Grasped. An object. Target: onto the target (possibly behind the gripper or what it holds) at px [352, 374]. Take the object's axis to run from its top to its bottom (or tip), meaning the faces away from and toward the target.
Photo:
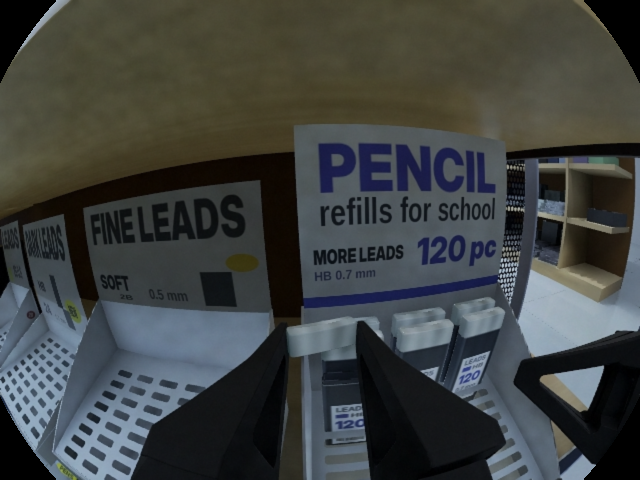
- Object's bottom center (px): [322, 347]
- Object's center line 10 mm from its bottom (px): [322, 328]
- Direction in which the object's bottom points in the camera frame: [0.02, 0.99, 0.14]
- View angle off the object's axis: 57 deg
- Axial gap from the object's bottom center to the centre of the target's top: 19.4 mm
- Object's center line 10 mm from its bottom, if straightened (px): [321, 329]
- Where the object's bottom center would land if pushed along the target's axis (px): [323, 376]

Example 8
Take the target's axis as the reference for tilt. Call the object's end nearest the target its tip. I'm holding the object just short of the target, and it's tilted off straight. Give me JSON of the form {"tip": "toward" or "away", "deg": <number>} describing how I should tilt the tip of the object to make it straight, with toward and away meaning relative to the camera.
{"tip": "away", "deg": 4}

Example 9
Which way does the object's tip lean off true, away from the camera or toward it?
Toward

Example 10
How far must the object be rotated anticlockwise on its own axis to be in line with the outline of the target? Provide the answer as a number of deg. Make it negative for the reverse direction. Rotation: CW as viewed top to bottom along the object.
-18

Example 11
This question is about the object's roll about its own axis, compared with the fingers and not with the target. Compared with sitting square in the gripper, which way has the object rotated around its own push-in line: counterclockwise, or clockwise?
It has rotated counterclockwise, by 20 degrees.
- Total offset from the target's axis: 14.6 mm
